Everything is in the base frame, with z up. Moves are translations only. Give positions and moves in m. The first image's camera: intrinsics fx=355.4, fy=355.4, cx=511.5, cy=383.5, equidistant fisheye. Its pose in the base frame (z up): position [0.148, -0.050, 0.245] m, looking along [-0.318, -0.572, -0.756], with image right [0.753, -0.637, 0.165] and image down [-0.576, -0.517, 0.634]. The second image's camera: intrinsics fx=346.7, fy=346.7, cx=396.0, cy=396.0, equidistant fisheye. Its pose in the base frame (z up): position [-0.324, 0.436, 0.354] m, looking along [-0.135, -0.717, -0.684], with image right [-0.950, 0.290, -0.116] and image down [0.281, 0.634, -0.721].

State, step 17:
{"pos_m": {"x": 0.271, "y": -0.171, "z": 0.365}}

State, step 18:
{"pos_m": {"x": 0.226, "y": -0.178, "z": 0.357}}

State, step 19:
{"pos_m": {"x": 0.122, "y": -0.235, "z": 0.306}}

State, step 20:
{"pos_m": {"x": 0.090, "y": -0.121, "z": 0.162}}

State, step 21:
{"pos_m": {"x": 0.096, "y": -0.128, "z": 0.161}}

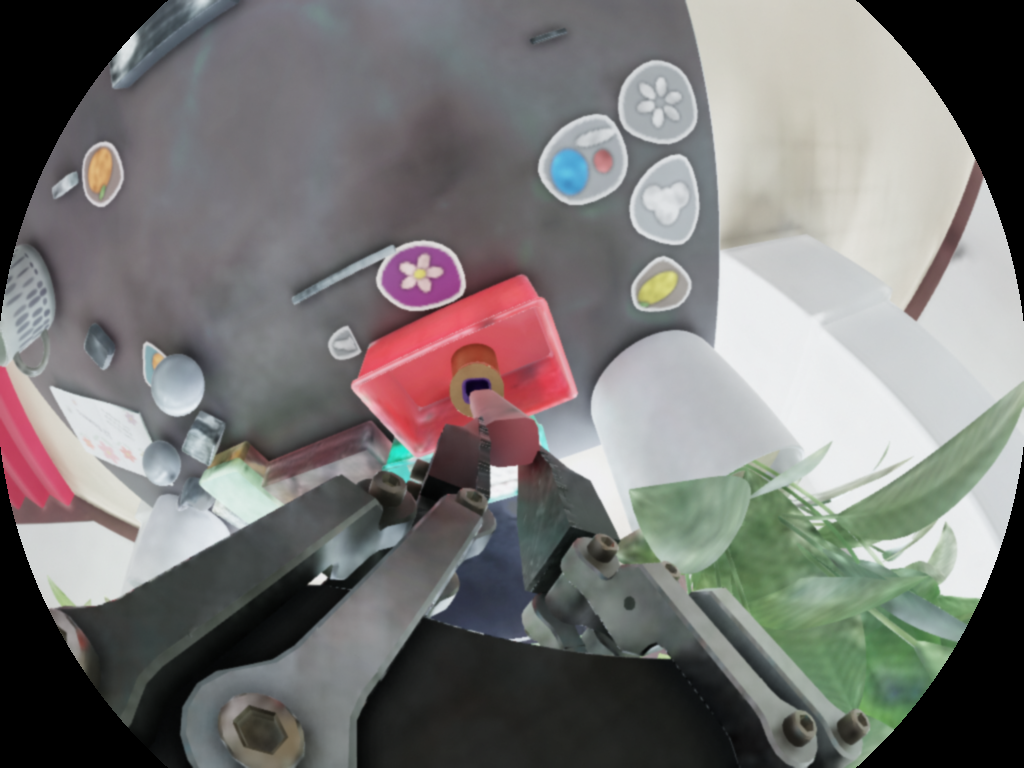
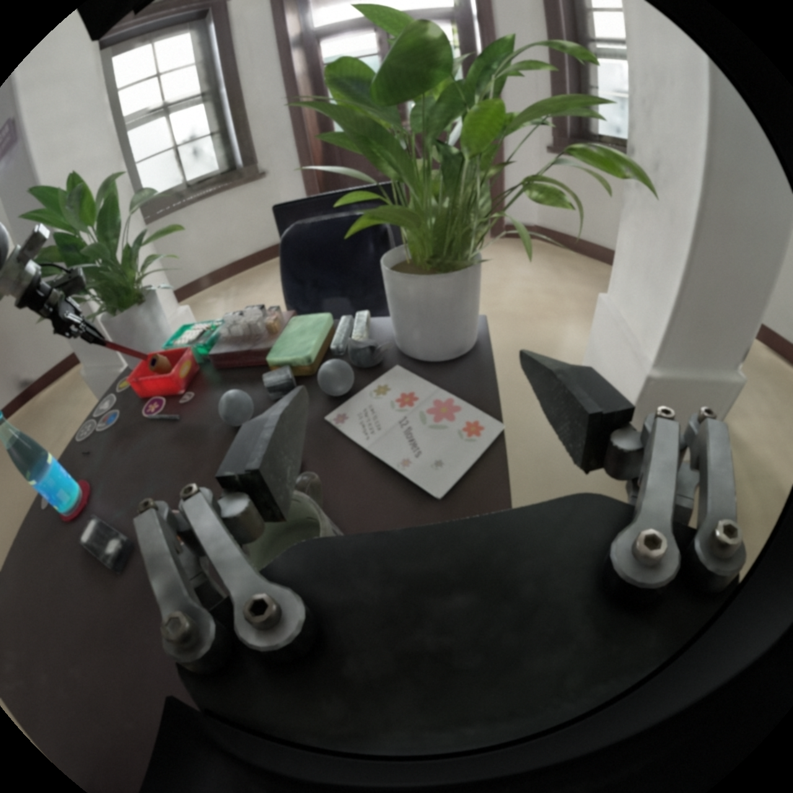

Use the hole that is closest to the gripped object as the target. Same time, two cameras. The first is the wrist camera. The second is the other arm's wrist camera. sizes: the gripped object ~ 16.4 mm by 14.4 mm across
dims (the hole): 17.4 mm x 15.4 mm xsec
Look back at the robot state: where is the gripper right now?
{"x": 0.096, "y": -0.128, "z": 0.161}
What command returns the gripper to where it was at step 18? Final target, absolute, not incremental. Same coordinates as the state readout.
{"x": 0.226, "y": -0.178, "z": 0.357}
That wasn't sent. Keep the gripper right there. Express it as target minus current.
{"x": 0.000, "y": 0.000, "z": 0.000}
